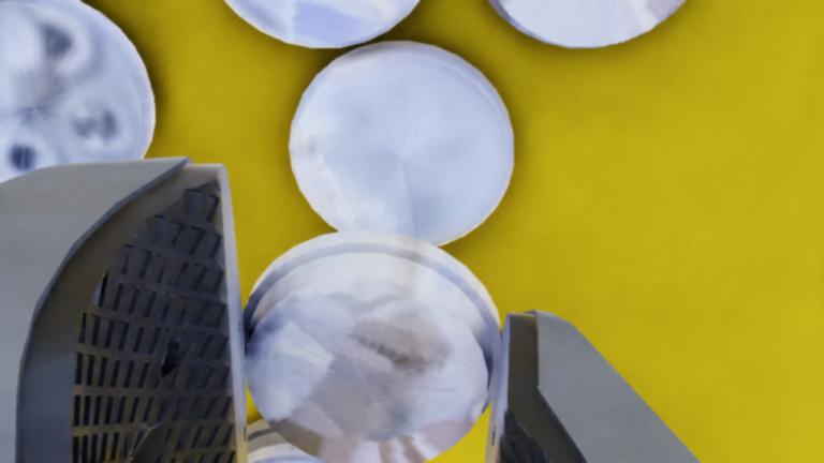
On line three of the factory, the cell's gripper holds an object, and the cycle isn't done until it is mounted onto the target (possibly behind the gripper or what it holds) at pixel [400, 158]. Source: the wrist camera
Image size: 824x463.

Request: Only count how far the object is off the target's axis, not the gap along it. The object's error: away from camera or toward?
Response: Away from the camera.
